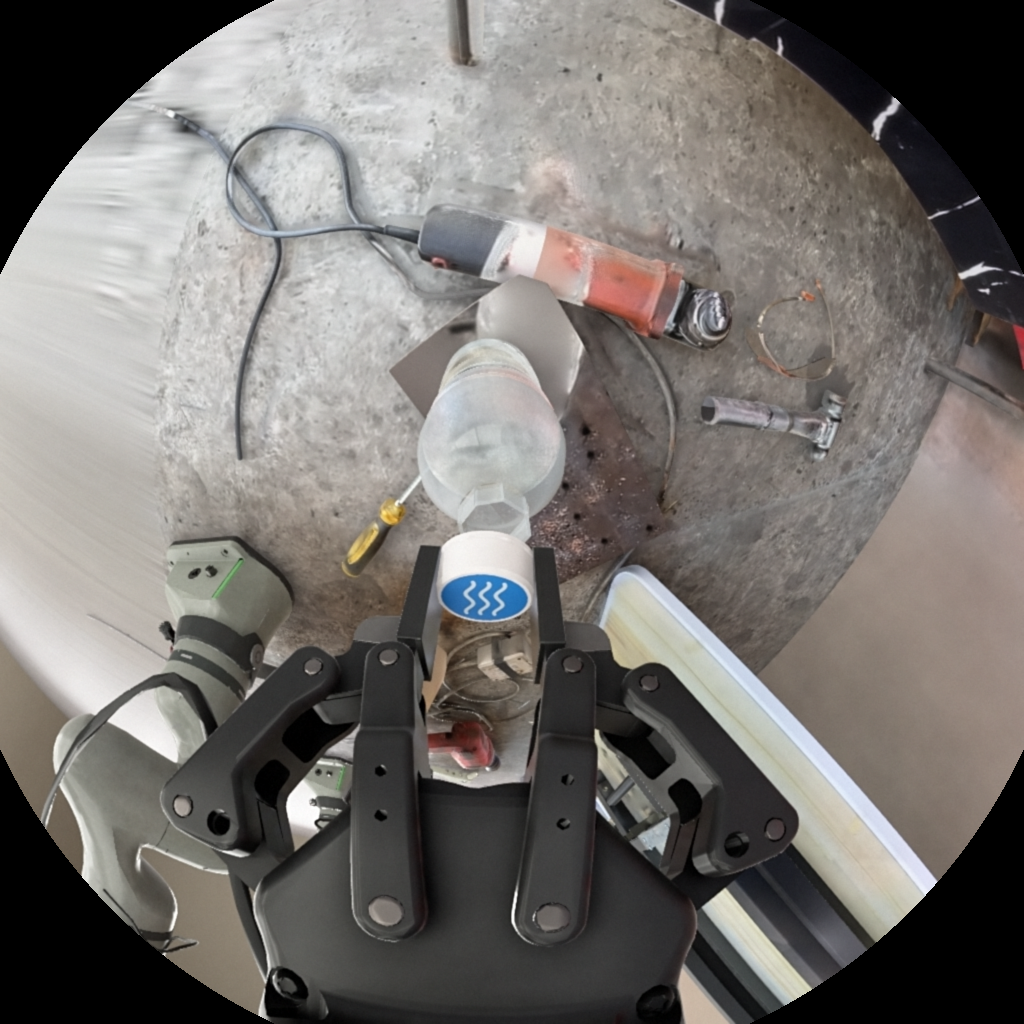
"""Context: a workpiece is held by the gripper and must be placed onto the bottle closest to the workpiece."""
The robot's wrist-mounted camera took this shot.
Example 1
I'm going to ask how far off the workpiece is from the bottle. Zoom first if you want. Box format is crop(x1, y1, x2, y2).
crop(420, 450, 570, 600)
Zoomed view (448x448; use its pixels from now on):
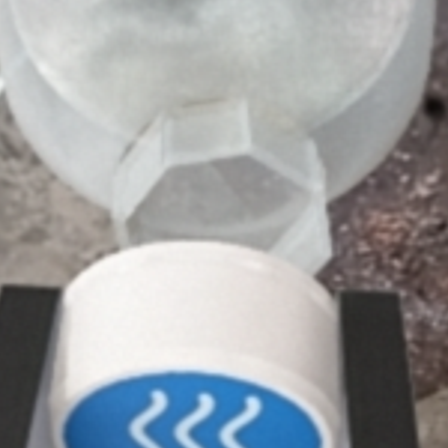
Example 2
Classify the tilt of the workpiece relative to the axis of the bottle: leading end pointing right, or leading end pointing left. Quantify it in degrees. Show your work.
Leading end at [199, 338]
10 mm back along its center line: [195, 414]
If it were straight, that would be at [201, 402]
The difference has a component of 7.5 px left
At about 9.67 px/mm, that's 7.5 / 9.67 = 0.8 mm
Its tail end leans asin(0.8 / 10) = 5° that way, so its leading end points right
So: 5° right
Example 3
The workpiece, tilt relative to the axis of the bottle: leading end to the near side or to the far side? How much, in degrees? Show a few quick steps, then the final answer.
If it were straight, the workpiece would be seen about 41° from end-on
It's seen about 53° from end-on
Its tail end leans 53 - 41 = 12° to the far side, so its leading end points to the near side
So: 12° to the near side
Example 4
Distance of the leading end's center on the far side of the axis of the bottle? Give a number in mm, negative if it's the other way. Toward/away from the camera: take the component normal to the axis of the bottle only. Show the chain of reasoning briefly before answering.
Leading end at [199, 338], bottle at [223, 237]
Gap along the axis ≈ 13.0 mm
Pushed straight on, it lands at [197, 266]
Its miss has a component of 27.9 px to the far side
Scale that way ≈ 6.84 px/mm
Offset = 27.9 / 6.84 = 4.1 mm
So: 4.1
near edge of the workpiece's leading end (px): [191, 240]
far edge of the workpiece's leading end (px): [206, 419]
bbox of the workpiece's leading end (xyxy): [56, 241, 344, 418]
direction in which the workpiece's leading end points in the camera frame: [0.01, -0.70, 0.71]
